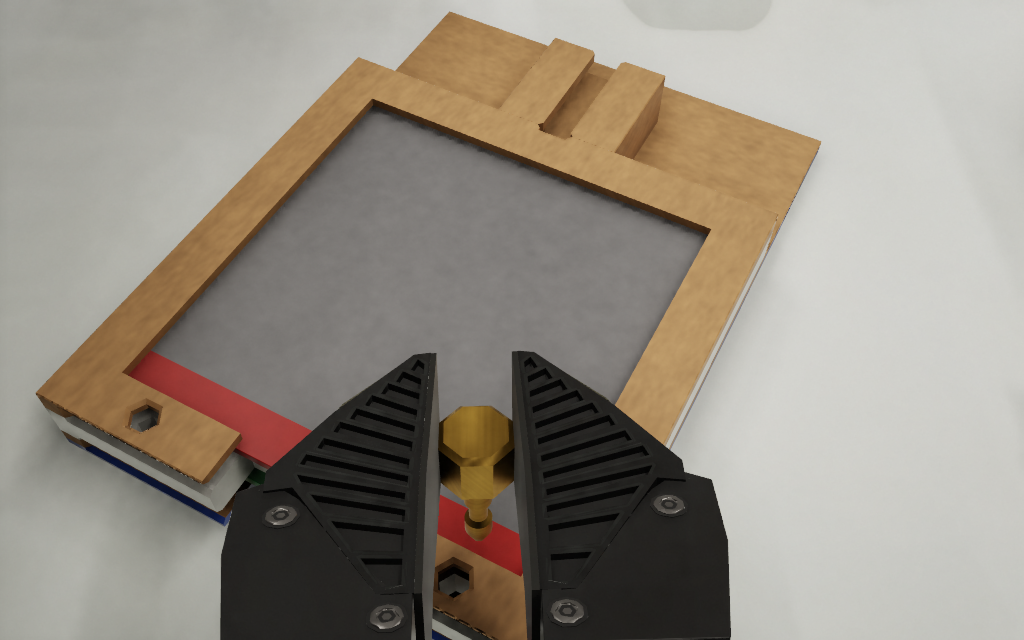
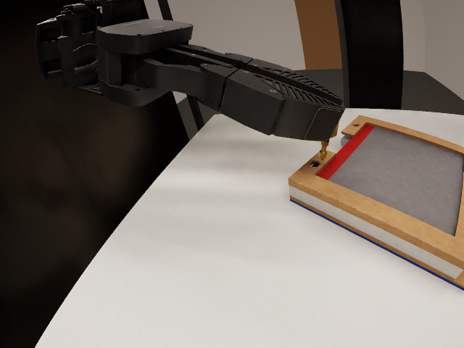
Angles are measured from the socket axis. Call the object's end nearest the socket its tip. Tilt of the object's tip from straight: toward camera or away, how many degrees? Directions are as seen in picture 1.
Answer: Toward, 9.3°
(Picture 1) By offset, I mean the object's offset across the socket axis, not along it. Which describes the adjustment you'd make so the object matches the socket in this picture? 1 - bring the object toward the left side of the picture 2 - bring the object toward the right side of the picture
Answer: 1
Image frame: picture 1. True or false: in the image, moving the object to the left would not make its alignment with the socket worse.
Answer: True
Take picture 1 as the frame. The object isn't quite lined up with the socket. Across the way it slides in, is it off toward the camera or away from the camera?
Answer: away
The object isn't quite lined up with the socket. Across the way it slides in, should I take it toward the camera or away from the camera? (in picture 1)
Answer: toward
